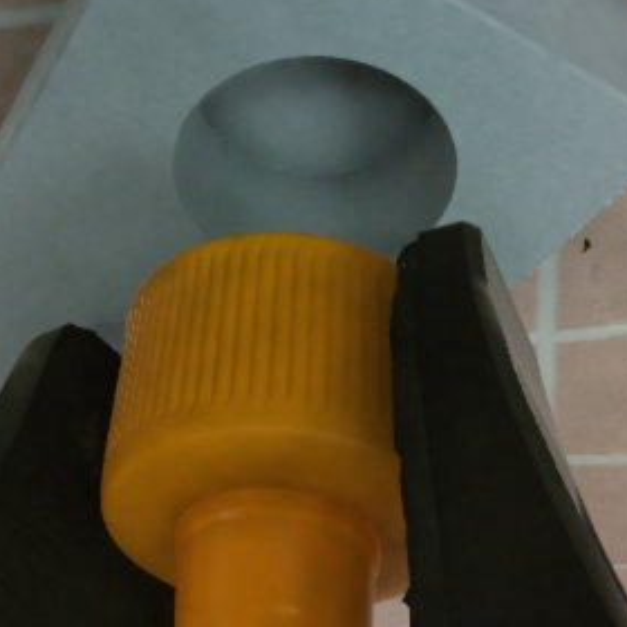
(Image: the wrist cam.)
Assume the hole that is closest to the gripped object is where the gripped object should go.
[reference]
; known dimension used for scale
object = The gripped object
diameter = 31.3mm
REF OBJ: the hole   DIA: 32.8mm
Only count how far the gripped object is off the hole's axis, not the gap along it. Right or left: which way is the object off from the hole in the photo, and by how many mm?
Left, 2.1 mm
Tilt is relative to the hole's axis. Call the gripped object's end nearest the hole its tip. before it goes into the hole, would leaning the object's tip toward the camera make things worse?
yes
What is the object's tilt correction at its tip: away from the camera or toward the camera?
The tip needs 1.8° away from the camera.
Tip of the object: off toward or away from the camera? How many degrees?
Toward, 1.8°
